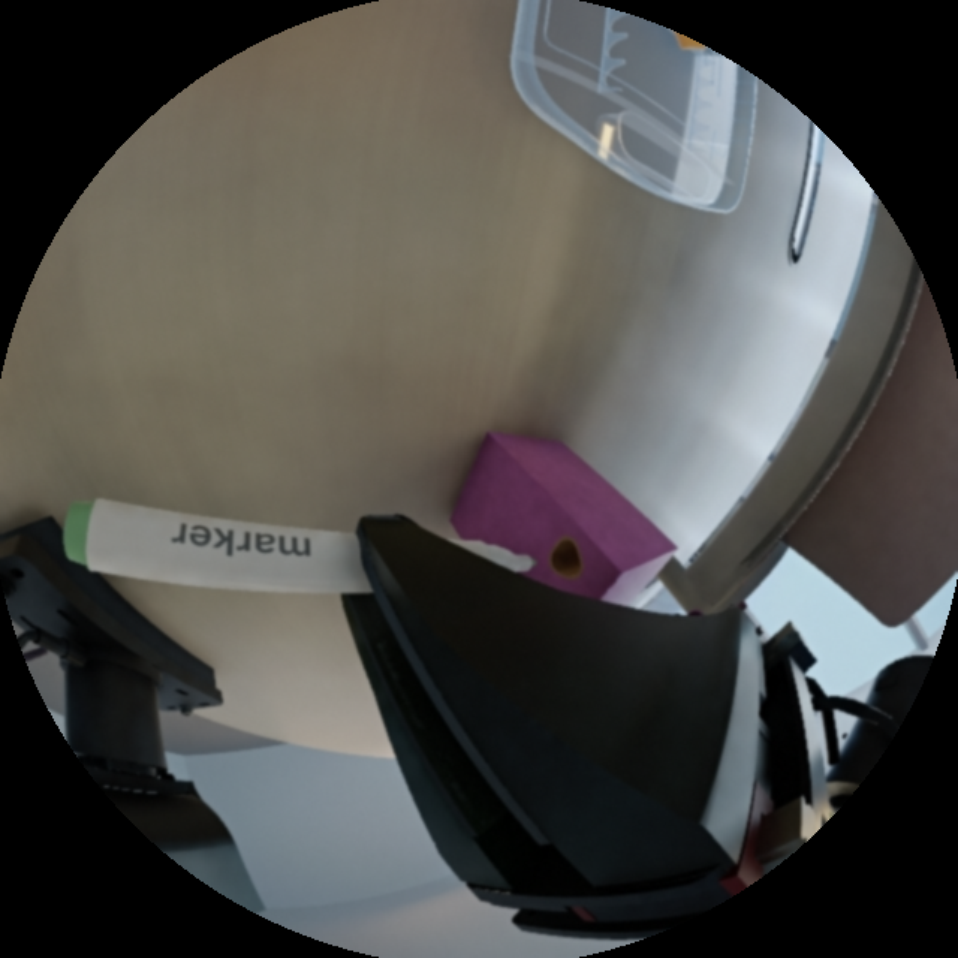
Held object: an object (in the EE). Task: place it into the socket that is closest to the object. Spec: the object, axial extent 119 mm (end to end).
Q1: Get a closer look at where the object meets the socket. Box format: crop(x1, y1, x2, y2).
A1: crop(470, 510, 620, 660)
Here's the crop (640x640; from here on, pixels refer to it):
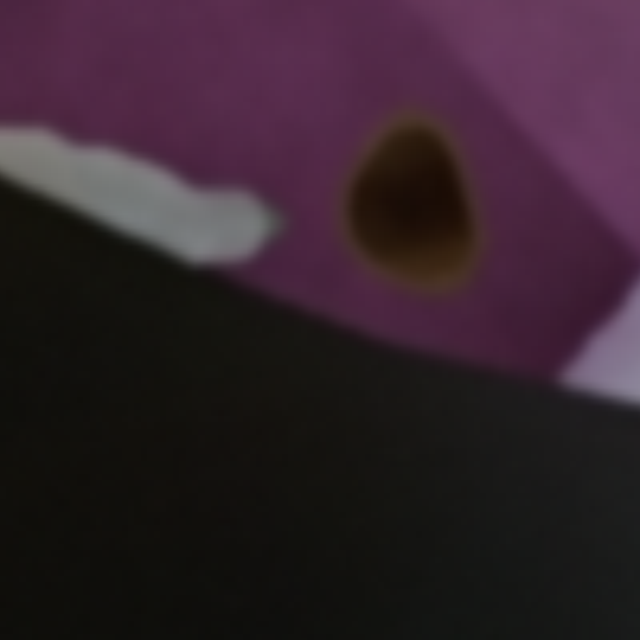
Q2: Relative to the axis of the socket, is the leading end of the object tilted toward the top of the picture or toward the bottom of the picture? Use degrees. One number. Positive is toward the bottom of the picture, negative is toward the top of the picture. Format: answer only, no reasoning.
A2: 6
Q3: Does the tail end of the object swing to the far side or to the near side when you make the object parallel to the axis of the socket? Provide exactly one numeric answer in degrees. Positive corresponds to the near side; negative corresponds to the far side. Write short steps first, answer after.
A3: If it were straight, the object would be seen about 45° from end-on
It's seen about 38° from end-on
Its tail end leans 45 - 38 = 7° to the near side, so its leading end points to the far side
=> -7
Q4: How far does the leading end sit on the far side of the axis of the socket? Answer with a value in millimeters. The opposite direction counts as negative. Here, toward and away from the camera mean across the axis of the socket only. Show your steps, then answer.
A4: Leading end at [280, 222], socket at [410, 207]
Gap along the axis ≈ 14.3 mm
Pushed straight in, it lands at [400, 194]
Its miss has a component of 6.6 px to the far side
Scale that way ≈ 9.29 px/mm
Offset = 6.6 / 9.29 = 0.7 mm
=> 0.7
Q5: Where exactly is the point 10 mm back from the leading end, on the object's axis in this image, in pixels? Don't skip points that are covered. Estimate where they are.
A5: [193, 226]
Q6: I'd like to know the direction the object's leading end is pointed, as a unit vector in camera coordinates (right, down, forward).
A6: [0.73, 0.15, 0.66]
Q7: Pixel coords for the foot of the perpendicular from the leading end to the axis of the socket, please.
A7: [290, 236]
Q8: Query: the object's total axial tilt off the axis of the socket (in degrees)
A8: 10
